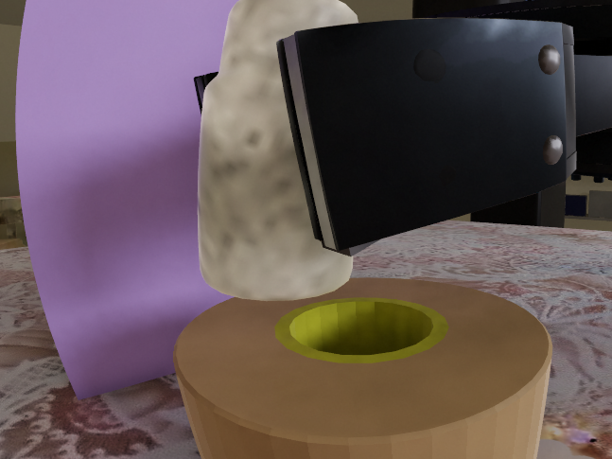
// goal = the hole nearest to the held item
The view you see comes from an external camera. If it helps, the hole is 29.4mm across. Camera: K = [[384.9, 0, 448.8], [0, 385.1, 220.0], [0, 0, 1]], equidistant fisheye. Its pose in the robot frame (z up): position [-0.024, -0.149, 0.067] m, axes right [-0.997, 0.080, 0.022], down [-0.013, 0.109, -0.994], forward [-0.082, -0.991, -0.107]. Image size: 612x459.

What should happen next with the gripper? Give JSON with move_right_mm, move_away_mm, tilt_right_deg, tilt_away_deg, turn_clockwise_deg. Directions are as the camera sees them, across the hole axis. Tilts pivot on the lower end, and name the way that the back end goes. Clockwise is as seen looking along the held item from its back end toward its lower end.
{"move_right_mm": 15.3, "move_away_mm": 10.6, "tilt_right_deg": -3, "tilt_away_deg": 3, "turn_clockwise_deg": 0}
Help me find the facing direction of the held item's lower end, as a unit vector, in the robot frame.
[0.06, -0.04, -1.00]
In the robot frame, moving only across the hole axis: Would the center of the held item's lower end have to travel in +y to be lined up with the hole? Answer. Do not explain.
no
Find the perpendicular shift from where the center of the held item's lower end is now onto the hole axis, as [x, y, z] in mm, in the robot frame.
[-12.1, -14.2, 0.0]
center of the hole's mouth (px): [361, 323]
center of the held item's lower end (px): [276, 277]
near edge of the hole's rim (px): [371, 354]
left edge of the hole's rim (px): [289, 327]
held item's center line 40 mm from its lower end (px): [291, 34]
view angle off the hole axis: 69 degrees
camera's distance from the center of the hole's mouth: 8.0 cm
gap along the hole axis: 13.2 mm
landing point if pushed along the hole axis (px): [283, 349]
